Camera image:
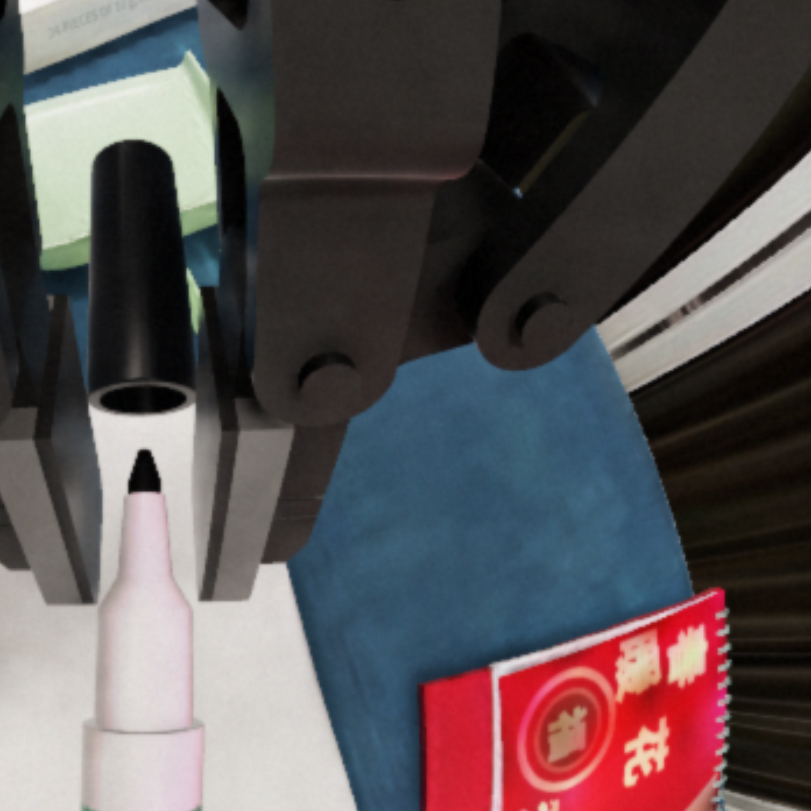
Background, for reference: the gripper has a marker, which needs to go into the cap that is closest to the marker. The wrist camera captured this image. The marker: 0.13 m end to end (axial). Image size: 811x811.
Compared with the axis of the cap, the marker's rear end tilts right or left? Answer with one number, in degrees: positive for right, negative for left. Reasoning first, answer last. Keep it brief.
Leading end at (144, 450)
30 mm back along its center line: (143, 690)
If it were straight, that would be at (146, 689)
The difference has a component of 3.1 px left
At about 8.27 px/mm, that's 3.1 / 8.27 = 0.4 mm
Its rear end leans asin(0.4 / 30) = 1° that way, so its leading end points right
Answer: -1

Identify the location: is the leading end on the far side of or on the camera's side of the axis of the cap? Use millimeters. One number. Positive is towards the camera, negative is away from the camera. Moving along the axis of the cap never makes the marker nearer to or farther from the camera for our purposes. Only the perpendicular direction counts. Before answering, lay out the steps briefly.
Leading end at (144, 450), cap at (142, 400)
Gap along the axis ≈ 8.8 mm
Pushed straight in, it lands at (142, 385)
Its miss has a component of 15.2 px towards the camera
Scale that way ≈ 2.44 px/mm
Offset = 15.2 / 2.44 = 6.2 mm
Answer: +6.2

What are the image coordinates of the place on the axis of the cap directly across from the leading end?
(144, 461)
